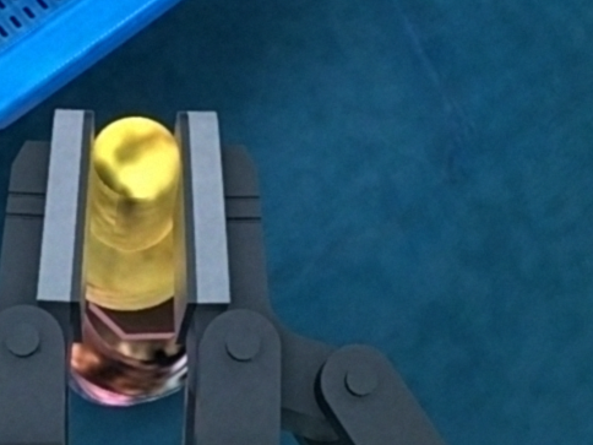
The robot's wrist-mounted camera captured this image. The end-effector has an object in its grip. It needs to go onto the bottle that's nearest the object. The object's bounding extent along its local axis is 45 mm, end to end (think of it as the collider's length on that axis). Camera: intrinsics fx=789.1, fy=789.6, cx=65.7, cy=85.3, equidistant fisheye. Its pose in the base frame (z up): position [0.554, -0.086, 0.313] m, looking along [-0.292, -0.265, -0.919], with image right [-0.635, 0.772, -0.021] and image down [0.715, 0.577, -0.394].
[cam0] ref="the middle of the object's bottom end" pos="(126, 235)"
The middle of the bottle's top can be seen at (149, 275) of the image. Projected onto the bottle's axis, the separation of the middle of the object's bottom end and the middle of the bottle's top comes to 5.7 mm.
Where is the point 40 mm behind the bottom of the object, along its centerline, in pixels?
(134, 168)

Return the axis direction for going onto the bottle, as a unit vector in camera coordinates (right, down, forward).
[0.02, 0.39, 0.92]

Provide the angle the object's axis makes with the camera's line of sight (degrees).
17.7°

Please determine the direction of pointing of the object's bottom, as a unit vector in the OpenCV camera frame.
[0.03, 0.48, 0.88]

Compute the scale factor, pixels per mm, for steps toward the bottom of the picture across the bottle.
4.2

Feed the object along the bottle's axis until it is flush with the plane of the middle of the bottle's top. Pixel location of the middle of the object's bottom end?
(125, 240)

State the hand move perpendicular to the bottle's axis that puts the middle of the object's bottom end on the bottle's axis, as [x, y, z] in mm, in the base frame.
[3.0, 9.3, 0.0]

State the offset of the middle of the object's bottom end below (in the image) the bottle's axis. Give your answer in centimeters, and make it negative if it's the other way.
-0.8

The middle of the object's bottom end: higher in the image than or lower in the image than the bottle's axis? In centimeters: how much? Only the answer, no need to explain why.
higher, 0.8 cm

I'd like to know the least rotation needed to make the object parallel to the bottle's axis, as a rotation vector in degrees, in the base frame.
[-4, 4, 0]

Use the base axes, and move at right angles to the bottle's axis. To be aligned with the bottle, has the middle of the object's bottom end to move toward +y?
yes

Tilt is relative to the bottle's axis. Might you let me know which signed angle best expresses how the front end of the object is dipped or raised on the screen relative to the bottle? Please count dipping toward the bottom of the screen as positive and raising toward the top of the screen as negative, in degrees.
+5.2°

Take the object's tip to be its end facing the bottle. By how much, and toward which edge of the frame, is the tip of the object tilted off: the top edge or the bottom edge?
5.2° toward the bottom edge

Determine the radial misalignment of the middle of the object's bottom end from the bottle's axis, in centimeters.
1.0 cm
